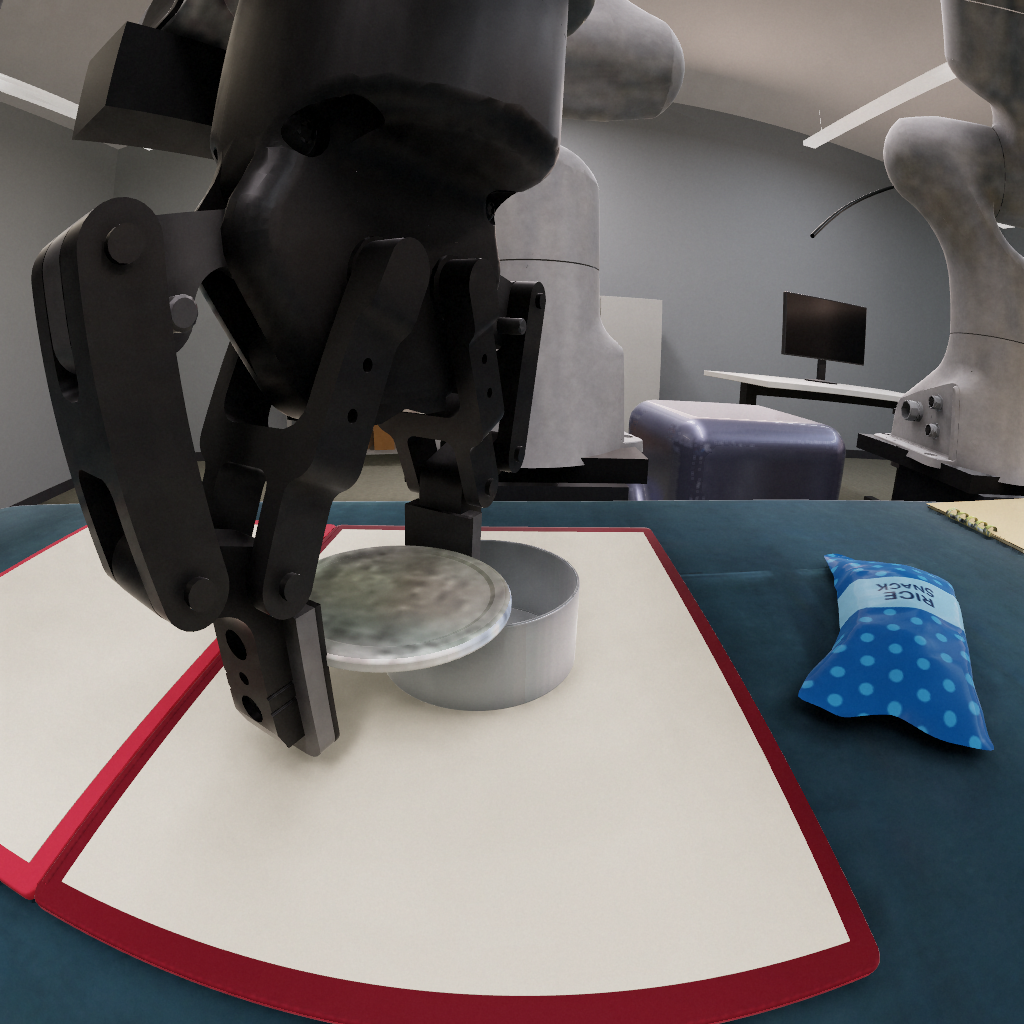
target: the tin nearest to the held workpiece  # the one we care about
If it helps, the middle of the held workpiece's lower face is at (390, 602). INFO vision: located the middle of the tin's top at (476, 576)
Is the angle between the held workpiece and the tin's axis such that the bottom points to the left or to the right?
left
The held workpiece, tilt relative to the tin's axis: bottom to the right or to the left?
left
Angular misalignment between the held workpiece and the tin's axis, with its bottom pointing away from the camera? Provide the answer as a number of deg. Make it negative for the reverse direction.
1
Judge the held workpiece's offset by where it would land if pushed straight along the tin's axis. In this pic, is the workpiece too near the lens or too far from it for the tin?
Too near
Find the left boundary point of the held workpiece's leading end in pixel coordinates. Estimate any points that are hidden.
(275, 603)
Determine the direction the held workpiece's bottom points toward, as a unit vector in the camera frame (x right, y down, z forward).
[-0.03, 0.95, 0.32]
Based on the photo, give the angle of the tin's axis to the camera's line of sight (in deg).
65 degrees
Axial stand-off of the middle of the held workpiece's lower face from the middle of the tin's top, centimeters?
0.27 cm
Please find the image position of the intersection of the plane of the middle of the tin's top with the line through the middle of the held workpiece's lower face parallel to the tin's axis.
(391, 612)
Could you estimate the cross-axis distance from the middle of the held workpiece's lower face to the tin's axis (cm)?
2.91 cm
